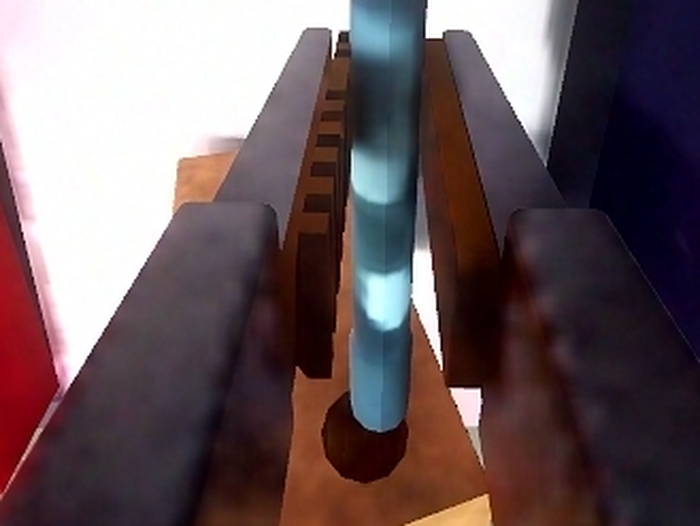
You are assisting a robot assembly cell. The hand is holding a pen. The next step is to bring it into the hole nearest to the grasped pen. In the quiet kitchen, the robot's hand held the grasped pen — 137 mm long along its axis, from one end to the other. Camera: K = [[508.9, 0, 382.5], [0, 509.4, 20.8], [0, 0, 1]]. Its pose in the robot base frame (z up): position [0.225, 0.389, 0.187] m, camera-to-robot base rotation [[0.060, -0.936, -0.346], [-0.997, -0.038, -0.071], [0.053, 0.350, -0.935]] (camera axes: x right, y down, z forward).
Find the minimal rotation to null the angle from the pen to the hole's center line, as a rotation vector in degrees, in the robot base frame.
[0, 3, -1]

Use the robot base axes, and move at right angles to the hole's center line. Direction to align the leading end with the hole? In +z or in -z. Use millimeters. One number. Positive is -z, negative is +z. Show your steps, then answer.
Move right ≈ -2.6 mm, along [0.03, -1.00, 0.08]
Move away from the camera ≈ -2.3 mm, along [0.00, -0.08, -1.00]
z: -2.6 × 0.08 + -2.3 × -1.0 = 2.1 mm
Answer: -2.1

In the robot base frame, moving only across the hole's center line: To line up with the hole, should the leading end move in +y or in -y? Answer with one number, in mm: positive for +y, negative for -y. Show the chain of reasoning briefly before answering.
Move right ≈ -2.6 mm, along [0.03, -1.00, 0.08]
Move away from the camera ≈ -2.3 mm, along [0.00, -0.08, -1.00]
y: -2.6 × -1.0 + -2.3 × -0.08 = 2.8 mm
Answer: 2.8

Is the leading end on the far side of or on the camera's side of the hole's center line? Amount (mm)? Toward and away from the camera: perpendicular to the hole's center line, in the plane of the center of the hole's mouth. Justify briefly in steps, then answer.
Leading end at (379, 403), hole at (365, 431)
Gap along the axis ≈ 4.3 mm
Pushed straight in, it lands at (379, 418)
Its miss has a component of 13.3 px away from the camera
Scale that way ≈ 5.69 px/mm
Offset = 13.3 / 5.69 = 2.3 mm
Answer: Far side, 2.3 mm

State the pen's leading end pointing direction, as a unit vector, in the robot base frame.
[-1.00, -0.05, -0.05]

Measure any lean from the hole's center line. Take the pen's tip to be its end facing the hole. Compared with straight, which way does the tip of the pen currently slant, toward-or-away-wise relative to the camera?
Away from the camera

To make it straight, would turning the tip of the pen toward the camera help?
Yes

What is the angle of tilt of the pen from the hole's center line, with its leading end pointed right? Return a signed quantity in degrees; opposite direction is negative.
1

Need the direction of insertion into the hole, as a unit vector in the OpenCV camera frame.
[-0.03, 0.94, 0.35]

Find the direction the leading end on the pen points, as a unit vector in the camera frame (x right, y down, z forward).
[-0.02, 0.92, 0.40]

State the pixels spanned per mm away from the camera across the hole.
5.8
